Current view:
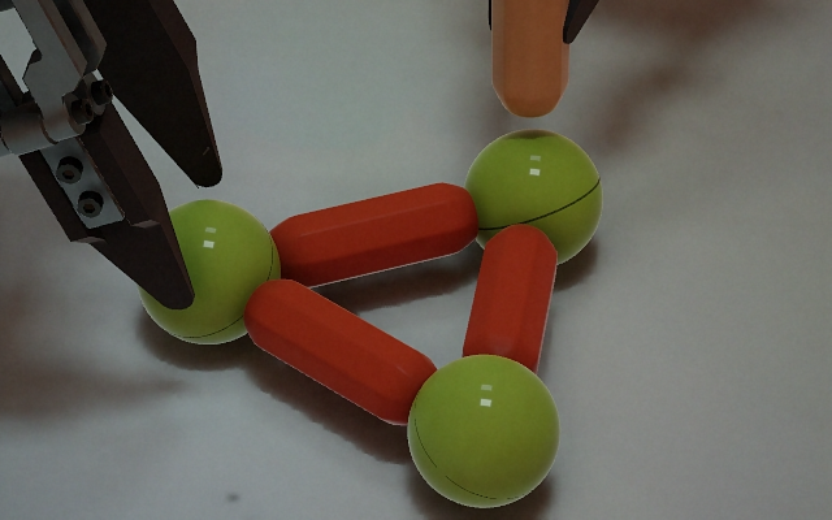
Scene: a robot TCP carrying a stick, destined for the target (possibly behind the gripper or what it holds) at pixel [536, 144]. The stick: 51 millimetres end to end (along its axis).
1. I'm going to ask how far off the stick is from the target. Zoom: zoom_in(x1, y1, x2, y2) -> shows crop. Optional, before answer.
zoom_in(420, 10, 670, 260)
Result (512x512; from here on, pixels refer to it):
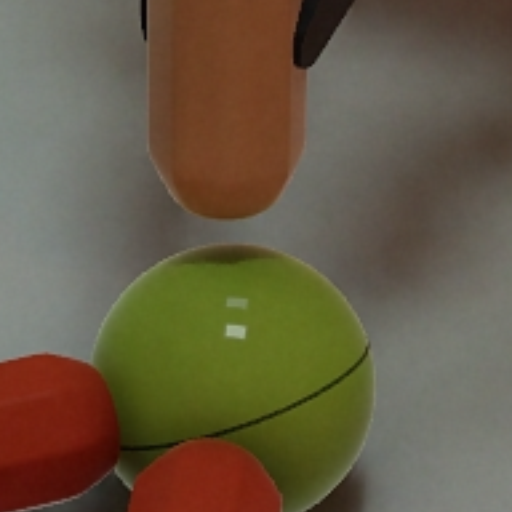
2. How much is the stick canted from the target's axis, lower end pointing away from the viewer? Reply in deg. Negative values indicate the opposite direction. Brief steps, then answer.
Lower end at [226, 194]
20 mm back along its center line: [227, 49]
If it were straight, that would be at [235, 59]
The difference has a component of 10.6 px away from the viewer
At about 5.08 px/mm, that's 10.6 / 5.08 = 2.1 mm
Its rear end leans asin(2.1 / 20) = 6° that way, so its lower end points toward the viewer
So: -6
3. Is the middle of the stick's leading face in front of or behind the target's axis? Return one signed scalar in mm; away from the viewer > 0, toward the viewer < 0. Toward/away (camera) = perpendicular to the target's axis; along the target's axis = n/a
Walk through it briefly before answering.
Lower end at [226, 194], target at [239, 274]
Gap along the axis ≈ 4.0 mm
Pushed straight on, it lands at [224, 221]
Its miss has a component of 52.0 px away from the viewer
Scale that way ≈ 5.2 px/mm
Offset = 52.0 / 5.2 = 10.0 mm
So: 10.0
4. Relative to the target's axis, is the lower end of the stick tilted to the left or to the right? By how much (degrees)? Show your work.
Lower end at [226, 194]
20 mm back along its center line: [227, 49]
If it were straight, that would be at [235, 59]
The difference has a component of 8.6 px to the left
At about 8.54 px/mm, that's 8.6 / 8.54 = 1.0 mm
Its rear end leans asin(1.0 / 20) = 3° that way, so its lower end points to the right
So: 3 degrees right
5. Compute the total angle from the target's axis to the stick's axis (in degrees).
7
